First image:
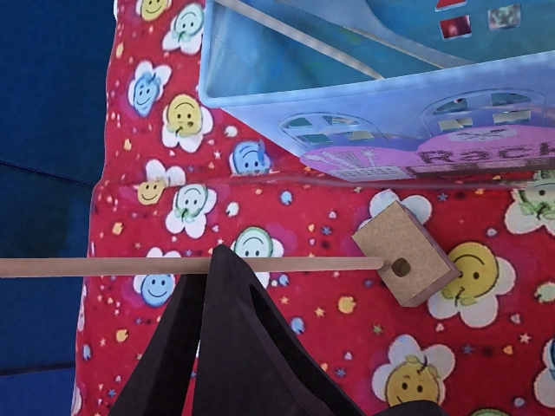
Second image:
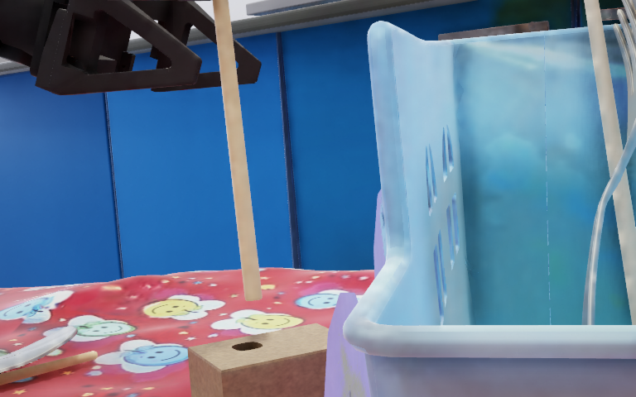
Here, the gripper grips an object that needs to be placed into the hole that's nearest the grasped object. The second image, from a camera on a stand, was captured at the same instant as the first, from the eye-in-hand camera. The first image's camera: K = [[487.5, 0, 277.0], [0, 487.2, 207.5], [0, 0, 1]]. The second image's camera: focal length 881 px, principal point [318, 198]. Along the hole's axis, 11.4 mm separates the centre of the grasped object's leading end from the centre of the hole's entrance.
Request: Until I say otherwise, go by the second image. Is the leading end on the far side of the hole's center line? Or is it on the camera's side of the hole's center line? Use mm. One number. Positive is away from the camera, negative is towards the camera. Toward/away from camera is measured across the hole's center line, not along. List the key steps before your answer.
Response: The second image: leading end at [253, 300], hole at [247, 346]
The first image: leading end at [379, 263], hole at [400, 267]
Let g be the gap along the axis, d the offset away from the second image's camera, and s the offset to the right in the second image
s ≈ 2.9 mm
In the second image it looks 12.7 mm out along the axis: 0.97 g + 0.26 d = 12.7
In the first image it looks 9.6 mm out along the axis: 0.27 g + 0.81 d + 0.51 s = 9.6
Solving: g = 11.4 mm, d = 6.2 mm
So: 6.2
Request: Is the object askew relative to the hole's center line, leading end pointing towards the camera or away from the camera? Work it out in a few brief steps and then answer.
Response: If it were straight, the object would be seen about 78° from end-on
It's seen about 90° from end-on
Its rear end leans 90 - 78 = 12° away from the camera, so its leading end points towards the camera
So: Towards
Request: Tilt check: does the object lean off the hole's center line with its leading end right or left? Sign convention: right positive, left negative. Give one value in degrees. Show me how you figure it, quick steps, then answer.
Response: Leading end at [253, 300]
50 mm back along its center line: [234, 129]
If it were straight, that would be at [240, 125]
The difference has a component of 5.7 px left
At about 3.51 px/mm, that's 5.7 / 3.51 = 1.6 mm
Its rear end leans asin(1.6 / 50) = 2° that way, so its leading end points right
So: 2
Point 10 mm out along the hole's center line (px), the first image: [394, 265]
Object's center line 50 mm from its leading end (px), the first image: [311, 263]
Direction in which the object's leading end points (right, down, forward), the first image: [0.65, 0.08, 0.75]
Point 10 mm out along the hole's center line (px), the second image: [244, 311]
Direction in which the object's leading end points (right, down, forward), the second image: [0.12, 0.99, -0.11]
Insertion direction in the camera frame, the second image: [0.07, 0.99, 0.10]
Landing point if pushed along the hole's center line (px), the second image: [256, 339]
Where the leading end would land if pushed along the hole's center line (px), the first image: [386, 265]
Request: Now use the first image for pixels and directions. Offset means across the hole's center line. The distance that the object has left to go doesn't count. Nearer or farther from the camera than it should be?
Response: farther
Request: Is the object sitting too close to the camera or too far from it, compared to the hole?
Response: Too far
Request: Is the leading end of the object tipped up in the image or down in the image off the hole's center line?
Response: Up
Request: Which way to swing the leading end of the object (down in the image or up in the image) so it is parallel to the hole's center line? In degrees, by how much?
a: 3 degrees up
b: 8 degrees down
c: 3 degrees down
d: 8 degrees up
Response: b
